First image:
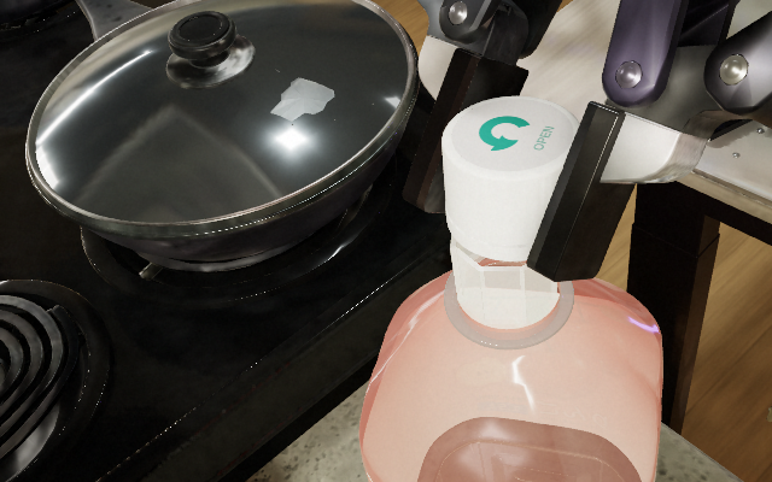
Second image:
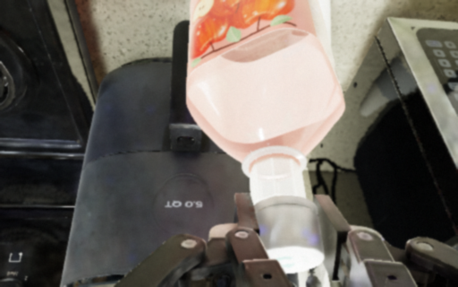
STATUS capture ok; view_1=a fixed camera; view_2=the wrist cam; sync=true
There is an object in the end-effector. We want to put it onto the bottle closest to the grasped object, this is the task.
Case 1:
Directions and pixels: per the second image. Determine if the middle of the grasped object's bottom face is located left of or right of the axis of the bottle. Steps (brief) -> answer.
Leading end at (283, 212), bottle at (278, 206)
Gap along the axis ≈ 4.3 mm
Pushed straight on, it lands at (281, 203)
Its miss has a component of 3.4 px right
Scale that way ≈ 2.14 px/mm
Offset = 3.4 / 2.14 = 1.6 mm
Answer: Right
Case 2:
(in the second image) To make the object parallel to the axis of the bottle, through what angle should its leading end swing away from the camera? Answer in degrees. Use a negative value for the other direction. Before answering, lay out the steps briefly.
If it were straight, the object would be seen about 66° from end-on
It's seen about 62° from end-on
Its tail end leans 66 - 62 = 4° towards the camera, so its leading end points away from the camera
Answer: -4
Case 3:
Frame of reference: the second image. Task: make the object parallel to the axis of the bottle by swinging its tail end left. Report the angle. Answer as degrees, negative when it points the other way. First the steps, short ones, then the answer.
Leading end at (283, 212)
20 mm back along its center line: (288, 254)
If it were straight, that would be at (288, 255)
The difference has a component of 0.4 px left
At about 2.36 px/mm, that's 0.4 / 2.36 = 0.2 mm
Its tail end leans asin(0.2 / 20) = 1° that way, so its leading end points right
Answer: -1
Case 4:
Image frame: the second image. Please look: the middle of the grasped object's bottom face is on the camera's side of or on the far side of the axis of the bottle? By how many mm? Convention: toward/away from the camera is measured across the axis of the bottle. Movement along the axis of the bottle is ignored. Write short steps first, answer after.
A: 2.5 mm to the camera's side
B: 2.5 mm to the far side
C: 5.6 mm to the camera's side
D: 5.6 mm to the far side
The second image: leading end at (283, 212), bottle at (278, 206)
The first image: leading end at (513, 214), bottle at (503, 231)
Let g be the gap along the axis, d the offset away from the second image's camera, and s the offset to the right in the second image
s ≈ 1.6 mm
In the second image it looks 2.8 mm out along the axis: 0.91 g + 0.42 d = 2.8
In the first image it looks 3.9 mm out along the axis: 0.69 g - 0.62 d - 0.37 s = 3.9
Solving: g = 4.2 mm, d = -2.5 mm
Answer: A
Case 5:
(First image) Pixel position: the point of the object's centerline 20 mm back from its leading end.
(512, 144)
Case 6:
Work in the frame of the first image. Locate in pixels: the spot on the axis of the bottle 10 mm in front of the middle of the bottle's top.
(501, 201)
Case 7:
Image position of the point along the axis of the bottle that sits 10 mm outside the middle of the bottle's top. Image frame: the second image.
(281, 226)
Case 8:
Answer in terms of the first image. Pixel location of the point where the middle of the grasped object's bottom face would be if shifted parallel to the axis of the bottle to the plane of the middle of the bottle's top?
(514, 226)
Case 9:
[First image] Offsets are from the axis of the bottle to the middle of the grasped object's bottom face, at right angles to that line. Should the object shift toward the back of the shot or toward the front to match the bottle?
Toward the front
